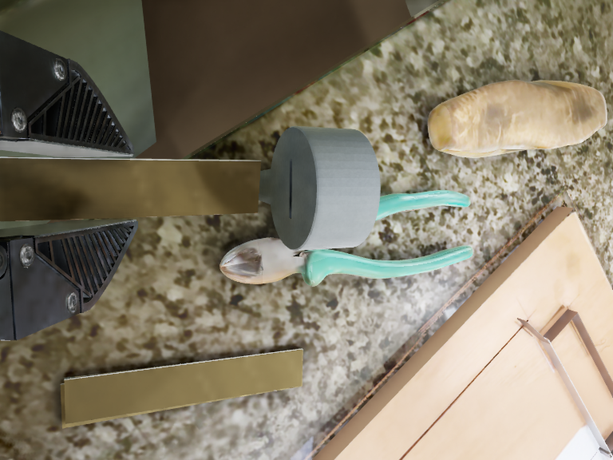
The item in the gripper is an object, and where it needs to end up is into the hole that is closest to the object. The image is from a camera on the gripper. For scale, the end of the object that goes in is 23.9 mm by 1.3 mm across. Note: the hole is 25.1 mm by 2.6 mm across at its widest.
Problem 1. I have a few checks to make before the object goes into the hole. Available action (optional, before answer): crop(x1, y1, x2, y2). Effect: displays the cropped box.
crop(10, 30, 340, 360)
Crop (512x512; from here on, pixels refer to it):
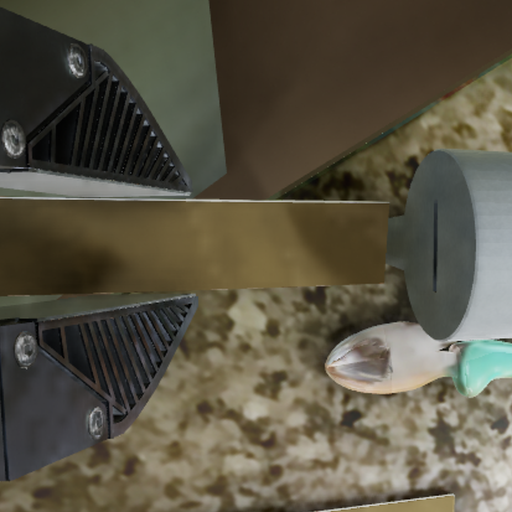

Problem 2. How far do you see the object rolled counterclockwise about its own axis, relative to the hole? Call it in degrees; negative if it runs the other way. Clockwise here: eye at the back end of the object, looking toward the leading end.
-12

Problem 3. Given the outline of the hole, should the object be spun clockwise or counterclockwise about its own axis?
Counterclockwise

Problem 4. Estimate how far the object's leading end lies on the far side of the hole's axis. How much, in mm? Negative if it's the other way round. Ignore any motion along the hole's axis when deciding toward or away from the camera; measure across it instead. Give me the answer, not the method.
+13

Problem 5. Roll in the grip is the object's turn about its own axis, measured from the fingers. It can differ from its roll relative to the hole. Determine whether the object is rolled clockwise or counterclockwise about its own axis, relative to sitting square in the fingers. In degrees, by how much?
Clockwise, 14°

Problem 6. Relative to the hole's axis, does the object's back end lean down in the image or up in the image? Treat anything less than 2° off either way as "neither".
neither
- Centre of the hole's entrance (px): [435, 246]
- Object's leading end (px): [386, 243]
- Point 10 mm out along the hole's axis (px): [400, 246]
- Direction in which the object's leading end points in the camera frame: [0.91, -0.04, 0.42]
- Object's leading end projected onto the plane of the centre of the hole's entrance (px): [417, 242]
